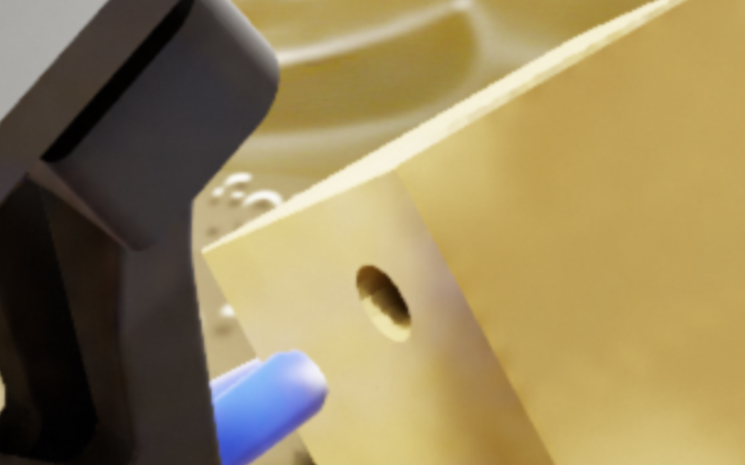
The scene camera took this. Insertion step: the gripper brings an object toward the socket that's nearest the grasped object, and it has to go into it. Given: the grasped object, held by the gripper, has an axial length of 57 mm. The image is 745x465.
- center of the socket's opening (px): [383, 303]
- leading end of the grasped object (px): [312, 371]
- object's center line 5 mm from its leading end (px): [272, 401]
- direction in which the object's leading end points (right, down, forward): [0.74, -0.57, 0.36]
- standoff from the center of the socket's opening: 9 mm
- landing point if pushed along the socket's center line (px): [387, 327]
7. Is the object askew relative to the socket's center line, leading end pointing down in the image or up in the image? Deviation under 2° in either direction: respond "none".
up
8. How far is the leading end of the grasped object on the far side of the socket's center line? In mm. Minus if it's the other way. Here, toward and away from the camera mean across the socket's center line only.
+2
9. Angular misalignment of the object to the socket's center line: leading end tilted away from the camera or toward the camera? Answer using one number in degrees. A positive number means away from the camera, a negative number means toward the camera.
-7
